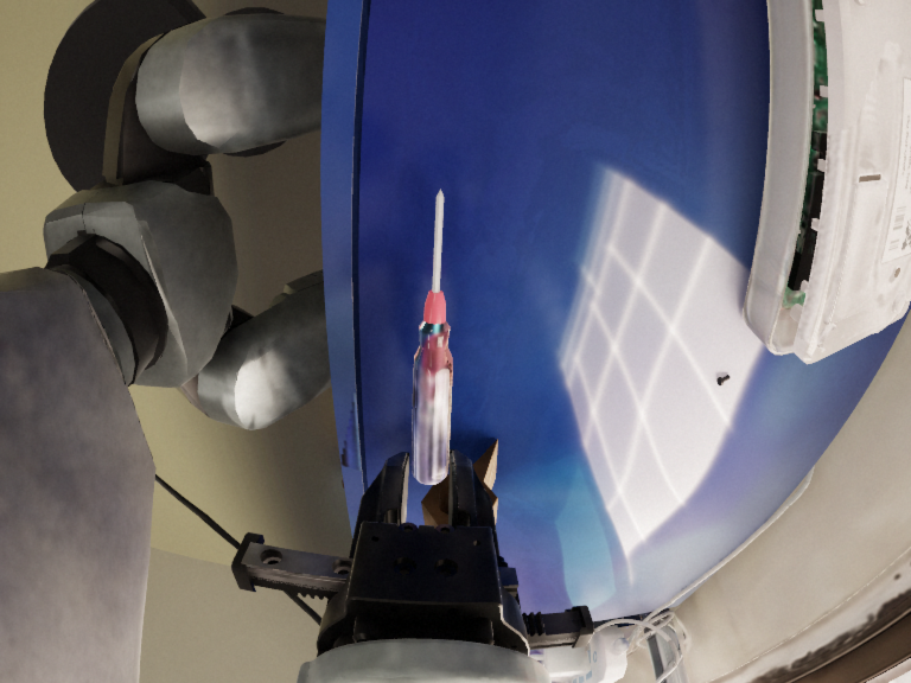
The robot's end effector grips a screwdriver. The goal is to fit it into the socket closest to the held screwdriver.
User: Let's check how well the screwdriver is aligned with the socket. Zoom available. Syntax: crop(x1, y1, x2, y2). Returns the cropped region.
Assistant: crop(320, 300, 550, 530)
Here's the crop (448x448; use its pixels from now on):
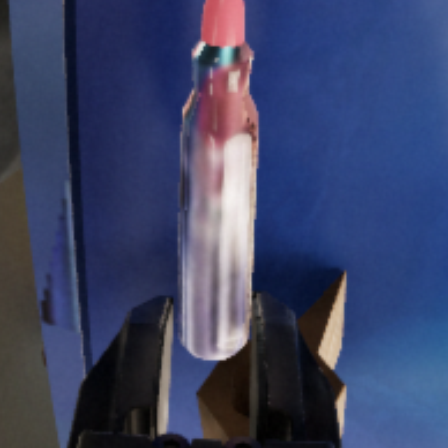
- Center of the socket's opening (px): (271, 388)
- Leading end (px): (212, 345)
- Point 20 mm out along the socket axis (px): (269, 340)
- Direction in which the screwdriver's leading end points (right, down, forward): [-0.05, 0.92, 0.39]
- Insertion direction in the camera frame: [0.03, 0.82, 0.57]
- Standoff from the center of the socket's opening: 13.4 mm
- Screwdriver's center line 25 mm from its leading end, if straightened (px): (205, 277)
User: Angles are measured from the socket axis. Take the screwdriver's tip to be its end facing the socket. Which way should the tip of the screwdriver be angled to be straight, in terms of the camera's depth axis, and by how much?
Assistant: Away from the camera, 12°
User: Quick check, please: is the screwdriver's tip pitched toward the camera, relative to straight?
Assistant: Yes
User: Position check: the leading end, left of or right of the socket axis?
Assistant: Left
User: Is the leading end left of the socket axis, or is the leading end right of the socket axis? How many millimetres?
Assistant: Left, 13.4 mm
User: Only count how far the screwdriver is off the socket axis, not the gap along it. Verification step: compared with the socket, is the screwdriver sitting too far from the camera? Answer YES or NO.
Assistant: YES
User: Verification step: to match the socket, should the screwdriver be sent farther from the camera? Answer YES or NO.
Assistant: NO
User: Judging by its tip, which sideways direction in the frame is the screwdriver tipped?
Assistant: Left
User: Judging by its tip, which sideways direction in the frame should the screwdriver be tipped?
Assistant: Right
